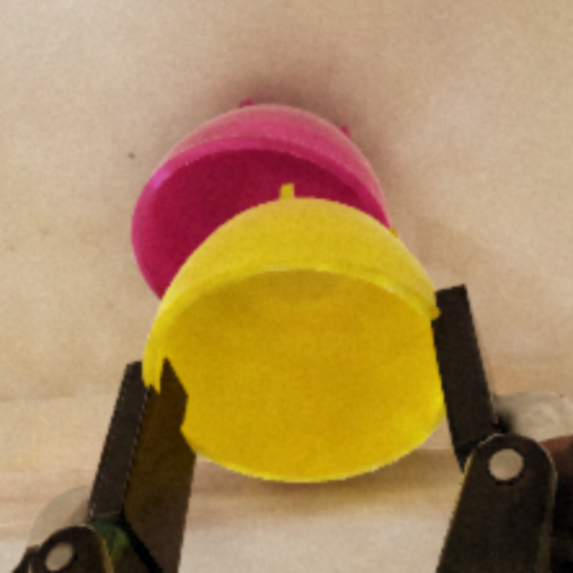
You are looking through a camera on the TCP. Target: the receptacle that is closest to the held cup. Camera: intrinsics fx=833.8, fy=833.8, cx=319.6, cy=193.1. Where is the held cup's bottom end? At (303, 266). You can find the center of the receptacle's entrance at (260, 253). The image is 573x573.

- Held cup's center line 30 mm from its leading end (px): (302, 366)
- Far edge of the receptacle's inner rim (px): (245, 340)
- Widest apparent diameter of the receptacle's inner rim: 244 px
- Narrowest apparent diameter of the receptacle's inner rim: 189 px
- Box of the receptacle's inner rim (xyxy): [141, 149, 382, 342]
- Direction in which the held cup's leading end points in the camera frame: [0.00, -0.56, 0.83]
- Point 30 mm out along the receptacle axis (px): (238, 349)
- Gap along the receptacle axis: 2.4 mm
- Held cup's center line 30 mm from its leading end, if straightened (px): (288, 365)
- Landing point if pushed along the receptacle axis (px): (304, 259)
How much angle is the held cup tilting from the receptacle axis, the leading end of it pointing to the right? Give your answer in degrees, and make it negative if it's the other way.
-5
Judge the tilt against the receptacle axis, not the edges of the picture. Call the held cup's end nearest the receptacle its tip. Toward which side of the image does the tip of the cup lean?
Left
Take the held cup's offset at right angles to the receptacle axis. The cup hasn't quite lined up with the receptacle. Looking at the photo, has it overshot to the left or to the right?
It has overshot to the right.
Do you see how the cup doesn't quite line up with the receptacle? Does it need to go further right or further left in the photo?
It needs to go further left.
